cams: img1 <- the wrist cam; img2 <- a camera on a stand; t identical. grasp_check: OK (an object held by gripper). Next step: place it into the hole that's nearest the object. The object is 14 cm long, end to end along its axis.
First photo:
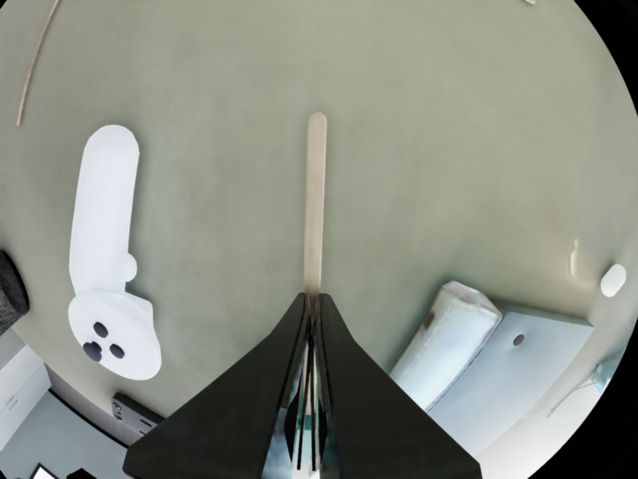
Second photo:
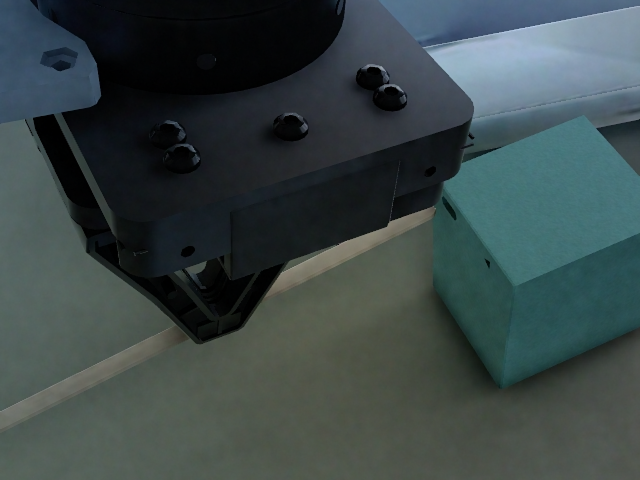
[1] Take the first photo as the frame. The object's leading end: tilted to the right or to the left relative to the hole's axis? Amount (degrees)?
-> Right, 4 deg
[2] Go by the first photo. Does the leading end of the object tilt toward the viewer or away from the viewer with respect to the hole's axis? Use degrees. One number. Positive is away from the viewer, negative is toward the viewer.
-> -1
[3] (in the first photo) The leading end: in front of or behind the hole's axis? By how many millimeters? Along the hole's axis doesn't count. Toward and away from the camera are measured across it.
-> Behind, 4.5 mm
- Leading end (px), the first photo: (309, 414)
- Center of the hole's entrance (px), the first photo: (298, 421)
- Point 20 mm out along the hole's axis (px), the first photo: (301, 401)
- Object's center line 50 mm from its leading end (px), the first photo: (310, 348)
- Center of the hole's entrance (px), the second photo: (449, 208)
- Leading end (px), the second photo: (434, 207)
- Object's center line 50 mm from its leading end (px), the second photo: (277, 285)
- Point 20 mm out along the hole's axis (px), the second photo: (383, 234)
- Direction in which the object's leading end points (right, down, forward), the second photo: [0.88, -0.43, 0.20]
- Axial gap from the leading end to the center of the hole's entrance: 1.7 mm
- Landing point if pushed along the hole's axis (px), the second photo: (440, 205)
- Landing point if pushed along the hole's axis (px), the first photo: (308, 416)
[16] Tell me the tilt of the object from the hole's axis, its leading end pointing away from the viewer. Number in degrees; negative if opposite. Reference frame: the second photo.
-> 1
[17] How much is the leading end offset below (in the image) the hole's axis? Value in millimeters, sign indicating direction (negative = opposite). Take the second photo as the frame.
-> -1.7
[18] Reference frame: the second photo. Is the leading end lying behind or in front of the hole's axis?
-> Behind
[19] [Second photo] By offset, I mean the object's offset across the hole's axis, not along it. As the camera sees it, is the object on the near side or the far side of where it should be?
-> the far side
